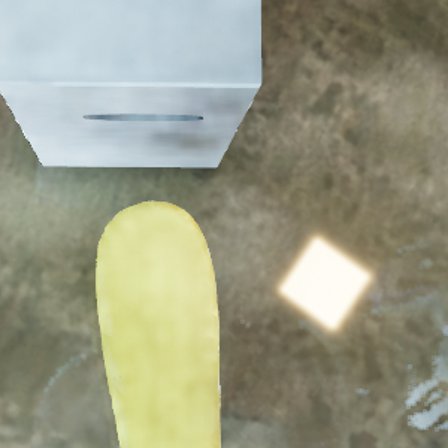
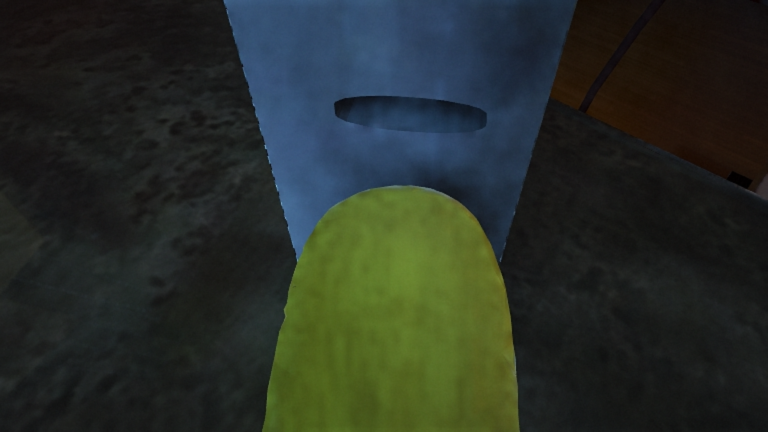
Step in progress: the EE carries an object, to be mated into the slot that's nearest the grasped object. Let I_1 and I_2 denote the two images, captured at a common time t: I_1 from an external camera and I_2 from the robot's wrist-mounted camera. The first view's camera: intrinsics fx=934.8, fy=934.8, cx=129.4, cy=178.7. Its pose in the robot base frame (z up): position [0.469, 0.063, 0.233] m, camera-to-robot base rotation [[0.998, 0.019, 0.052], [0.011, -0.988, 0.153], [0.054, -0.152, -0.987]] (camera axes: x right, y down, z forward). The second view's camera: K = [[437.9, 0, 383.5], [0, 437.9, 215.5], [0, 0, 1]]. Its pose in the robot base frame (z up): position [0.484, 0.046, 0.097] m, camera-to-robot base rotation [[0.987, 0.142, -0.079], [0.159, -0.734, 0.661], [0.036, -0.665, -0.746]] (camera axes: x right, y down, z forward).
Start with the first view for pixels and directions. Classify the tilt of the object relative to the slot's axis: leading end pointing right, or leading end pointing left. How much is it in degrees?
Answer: left, 8 deg
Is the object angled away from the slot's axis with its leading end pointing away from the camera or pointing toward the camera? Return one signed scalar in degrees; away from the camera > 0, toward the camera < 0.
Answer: -1
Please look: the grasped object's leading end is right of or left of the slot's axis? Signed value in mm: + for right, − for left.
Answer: 1
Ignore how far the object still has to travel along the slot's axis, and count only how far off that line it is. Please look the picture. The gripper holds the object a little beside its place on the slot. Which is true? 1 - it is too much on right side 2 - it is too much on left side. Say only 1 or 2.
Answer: 1
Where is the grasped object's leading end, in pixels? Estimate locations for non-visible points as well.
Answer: [146, 201]
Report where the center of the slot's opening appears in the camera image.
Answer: [143, 117]
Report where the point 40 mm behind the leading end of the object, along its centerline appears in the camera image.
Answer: [173, 417]
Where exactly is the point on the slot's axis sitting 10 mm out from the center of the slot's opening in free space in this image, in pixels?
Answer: [142, 169]
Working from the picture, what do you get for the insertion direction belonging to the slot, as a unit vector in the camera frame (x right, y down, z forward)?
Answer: [0.01, -0.99, 0.15]
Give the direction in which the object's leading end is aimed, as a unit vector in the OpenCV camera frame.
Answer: [-0.12, -0.98, 0.13]
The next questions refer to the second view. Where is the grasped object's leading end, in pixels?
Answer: [398, 189]
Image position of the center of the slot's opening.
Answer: [409, 114]
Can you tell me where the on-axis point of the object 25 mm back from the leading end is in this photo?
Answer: [398, 392]
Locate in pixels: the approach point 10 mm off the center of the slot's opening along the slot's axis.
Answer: [400, 157]
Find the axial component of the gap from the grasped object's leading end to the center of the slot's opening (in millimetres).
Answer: 16 mm
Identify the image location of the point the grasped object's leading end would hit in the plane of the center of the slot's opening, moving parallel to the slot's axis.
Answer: [413, 114]
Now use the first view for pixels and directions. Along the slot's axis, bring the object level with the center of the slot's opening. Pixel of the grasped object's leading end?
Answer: [146, 117]
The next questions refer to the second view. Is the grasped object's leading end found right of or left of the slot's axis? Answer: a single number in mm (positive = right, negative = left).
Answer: 1
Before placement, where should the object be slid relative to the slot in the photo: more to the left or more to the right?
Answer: It should be slid more to the left.
